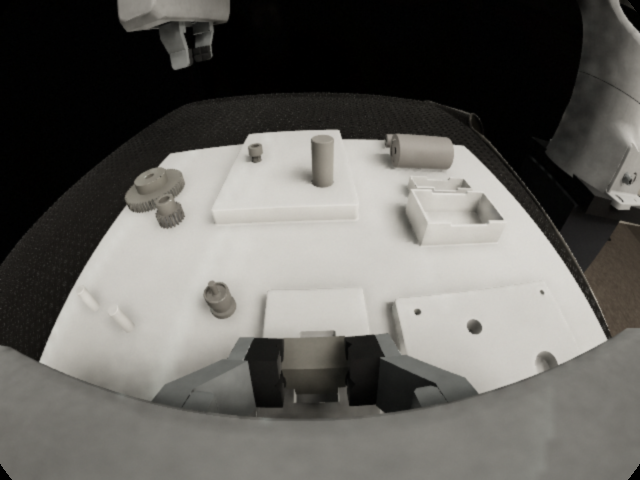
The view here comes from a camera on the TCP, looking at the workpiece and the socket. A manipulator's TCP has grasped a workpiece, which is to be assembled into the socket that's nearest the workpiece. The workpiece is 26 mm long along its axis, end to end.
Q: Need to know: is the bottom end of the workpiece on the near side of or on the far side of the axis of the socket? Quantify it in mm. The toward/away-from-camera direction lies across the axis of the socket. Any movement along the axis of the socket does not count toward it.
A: 1.5 mm to the far side

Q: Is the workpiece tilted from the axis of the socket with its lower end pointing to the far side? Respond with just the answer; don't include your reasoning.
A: No

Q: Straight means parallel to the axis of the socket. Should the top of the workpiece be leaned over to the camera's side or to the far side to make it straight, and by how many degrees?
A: To the camera's side, 9 degrees.
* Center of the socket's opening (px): (316, 391)
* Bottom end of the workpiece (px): (316, 385)
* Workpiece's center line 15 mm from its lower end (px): (315, 367)
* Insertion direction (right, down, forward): [0.01, 0.73, 0.68]
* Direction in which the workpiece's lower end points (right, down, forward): [0.02, 0.82, 0.57]
